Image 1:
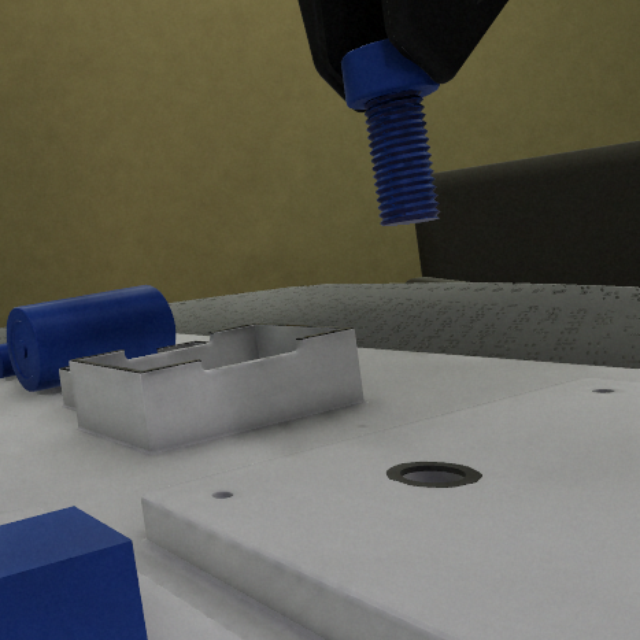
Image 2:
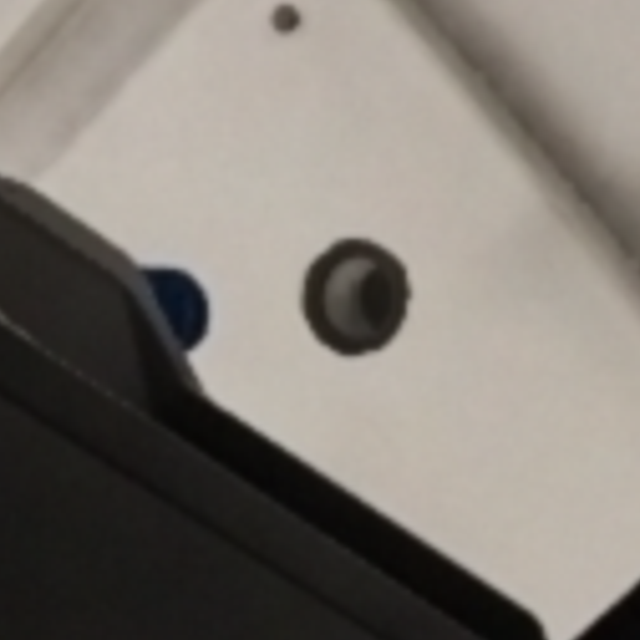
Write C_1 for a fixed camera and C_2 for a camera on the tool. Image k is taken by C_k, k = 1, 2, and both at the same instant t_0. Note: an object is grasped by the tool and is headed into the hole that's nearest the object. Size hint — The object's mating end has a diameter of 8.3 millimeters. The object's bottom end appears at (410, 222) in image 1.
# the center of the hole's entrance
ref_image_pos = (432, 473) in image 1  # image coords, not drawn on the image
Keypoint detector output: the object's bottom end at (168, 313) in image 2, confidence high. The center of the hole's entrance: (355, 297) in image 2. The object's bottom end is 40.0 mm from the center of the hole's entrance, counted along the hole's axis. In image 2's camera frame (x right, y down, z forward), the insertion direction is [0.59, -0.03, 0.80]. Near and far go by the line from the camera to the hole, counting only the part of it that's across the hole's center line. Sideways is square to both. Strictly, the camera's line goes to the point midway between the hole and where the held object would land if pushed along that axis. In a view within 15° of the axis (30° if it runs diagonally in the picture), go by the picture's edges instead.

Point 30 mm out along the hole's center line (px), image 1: (407, 286)
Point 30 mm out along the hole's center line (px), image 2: (211, 295)
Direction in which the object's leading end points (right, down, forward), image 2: [0.51, -0.05, 0.86]
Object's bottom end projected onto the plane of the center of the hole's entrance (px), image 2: (367, 312)
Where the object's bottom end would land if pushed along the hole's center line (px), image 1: (442, 470)

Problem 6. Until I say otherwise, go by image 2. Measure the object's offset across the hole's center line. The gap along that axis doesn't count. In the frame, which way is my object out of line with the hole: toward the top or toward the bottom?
bottom

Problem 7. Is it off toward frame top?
No

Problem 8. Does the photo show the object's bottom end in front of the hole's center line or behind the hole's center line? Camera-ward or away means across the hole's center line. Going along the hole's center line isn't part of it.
In front

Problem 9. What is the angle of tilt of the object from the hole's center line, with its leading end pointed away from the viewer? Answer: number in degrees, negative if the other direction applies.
6

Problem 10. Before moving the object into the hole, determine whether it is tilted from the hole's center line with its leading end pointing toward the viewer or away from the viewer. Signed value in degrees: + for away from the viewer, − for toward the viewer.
6

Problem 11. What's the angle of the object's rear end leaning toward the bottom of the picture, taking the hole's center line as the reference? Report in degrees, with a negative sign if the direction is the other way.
1

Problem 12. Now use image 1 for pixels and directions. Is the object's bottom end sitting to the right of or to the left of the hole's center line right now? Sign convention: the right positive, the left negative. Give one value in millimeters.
1.4
